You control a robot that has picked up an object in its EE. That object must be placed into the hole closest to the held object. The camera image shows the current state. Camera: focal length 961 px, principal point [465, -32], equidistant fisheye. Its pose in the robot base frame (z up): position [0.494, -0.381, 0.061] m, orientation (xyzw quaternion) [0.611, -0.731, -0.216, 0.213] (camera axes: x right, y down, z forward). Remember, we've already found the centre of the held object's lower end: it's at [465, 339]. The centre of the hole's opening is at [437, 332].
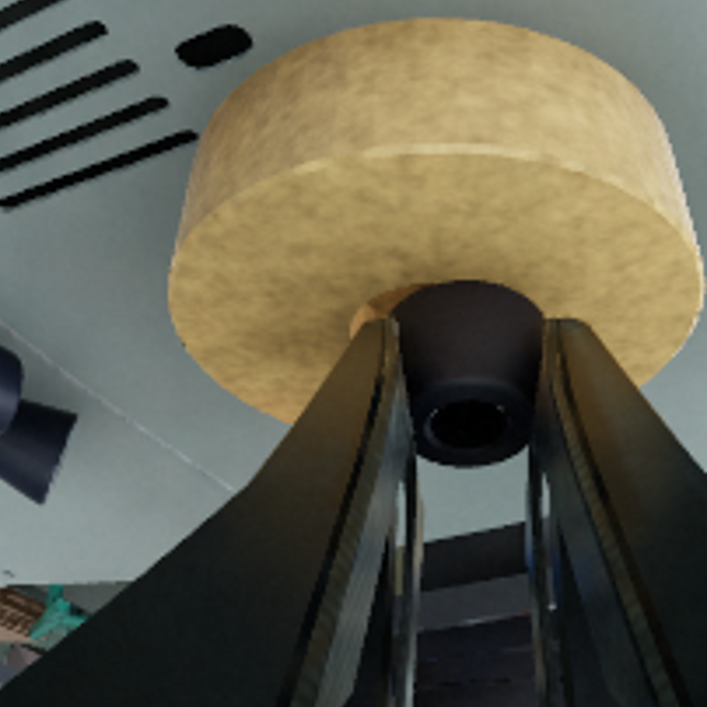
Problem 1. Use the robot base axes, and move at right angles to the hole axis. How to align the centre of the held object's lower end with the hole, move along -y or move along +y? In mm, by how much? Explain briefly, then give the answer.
Move right ≈ -2.9 mm, along [-0.15, -0.99, 0.00]
Move to the far side ≈ 3.0 mm, along [-0.99, 0.15, 0.00]
y: -2.9 × -0.99 + 3.0 × 0.15 = 3.3 mm
Final answer: +y, 3.3 mm
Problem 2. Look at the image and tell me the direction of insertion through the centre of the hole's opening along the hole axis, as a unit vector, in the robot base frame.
[0.00, 0.00, -1.00]
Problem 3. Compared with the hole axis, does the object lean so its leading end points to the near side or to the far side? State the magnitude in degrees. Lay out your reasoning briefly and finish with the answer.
If it were straight, the object would be seen about 57° from end-on
It's seen about 45° from end-on
Its tail end leans 57 - 45 = 12° to the near side, so its leading end points to the far side
Final answer: Far side, 12 deg
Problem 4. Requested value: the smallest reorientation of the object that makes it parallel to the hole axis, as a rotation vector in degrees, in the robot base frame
[-1, -13, 0]
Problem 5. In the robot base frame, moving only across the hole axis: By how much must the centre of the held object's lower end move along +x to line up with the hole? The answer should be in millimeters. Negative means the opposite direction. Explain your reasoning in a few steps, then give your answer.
Move right ≈ -2.9 mm, along [-0.15, -0.99, 0.00]
Move to the far side ≈ 3.0 mm, along [-0.99, 0.15, 0.00]
x: -2.9 × -0.15 + 3.0 × -0.99 = -2.5 mm
Final answer: -2.5
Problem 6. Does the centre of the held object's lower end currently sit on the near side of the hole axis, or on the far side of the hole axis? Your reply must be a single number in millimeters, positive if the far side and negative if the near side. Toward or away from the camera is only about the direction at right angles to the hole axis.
-3.0
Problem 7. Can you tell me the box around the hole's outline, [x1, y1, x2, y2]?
[350, 282, 525, 376]
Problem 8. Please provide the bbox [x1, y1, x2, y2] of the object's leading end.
[379, 276, 550, 395]
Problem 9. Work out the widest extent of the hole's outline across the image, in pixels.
175 px
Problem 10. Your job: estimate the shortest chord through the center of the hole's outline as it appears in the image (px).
94 px
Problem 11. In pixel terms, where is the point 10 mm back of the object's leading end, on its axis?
[467, 408]
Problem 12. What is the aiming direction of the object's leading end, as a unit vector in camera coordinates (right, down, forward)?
[-0.03, -0.38, 0.92]
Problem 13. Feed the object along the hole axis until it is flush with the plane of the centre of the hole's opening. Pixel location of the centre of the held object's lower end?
[463, 316]
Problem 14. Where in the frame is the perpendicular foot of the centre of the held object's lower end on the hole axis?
[438, 355]
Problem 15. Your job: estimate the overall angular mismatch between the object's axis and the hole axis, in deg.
13 deg
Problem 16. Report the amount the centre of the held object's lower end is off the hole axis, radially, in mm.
4.2 mm
